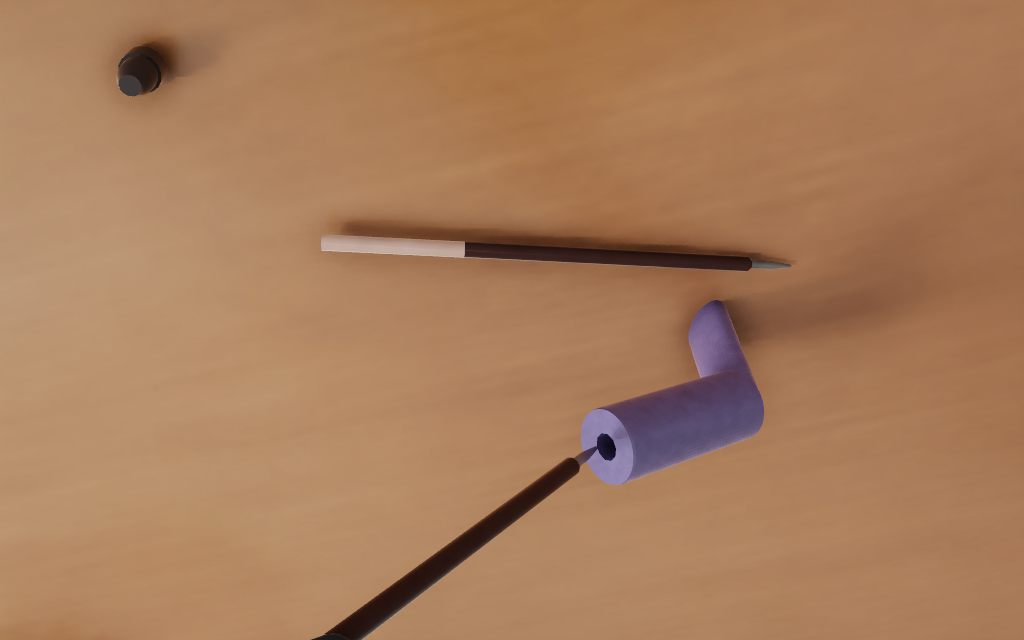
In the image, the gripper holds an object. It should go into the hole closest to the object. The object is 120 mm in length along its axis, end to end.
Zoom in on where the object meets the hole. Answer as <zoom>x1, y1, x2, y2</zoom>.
<zoom>470, 370, 660, 560</zoom>
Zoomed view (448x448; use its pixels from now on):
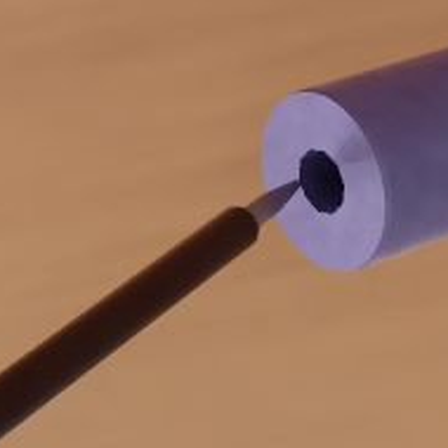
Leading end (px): (300, 181)
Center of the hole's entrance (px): (321, 181)
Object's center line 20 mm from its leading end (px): (194, 260)
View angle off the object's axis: 33 degrees
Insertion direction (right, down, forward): [0.80, -0.17, 0.57]
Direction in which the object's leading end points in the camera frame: [0.51, -0.22, 0.83]
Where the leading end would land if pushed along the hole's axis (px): (332, 171)
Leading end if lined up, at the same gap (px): (288, 192)
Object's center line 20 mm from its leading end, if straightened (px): (124, 238)
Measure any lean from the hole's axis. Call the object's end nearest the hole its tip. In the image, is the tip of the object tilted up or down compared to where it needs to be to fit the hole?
up
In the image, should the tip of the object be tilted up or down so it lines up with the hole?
down
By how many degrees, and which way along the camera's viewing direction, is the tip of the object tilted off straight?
20° away from the camera
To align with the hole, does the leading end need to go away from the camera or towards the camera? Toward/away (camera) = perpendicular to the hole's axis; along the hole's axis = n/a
Away
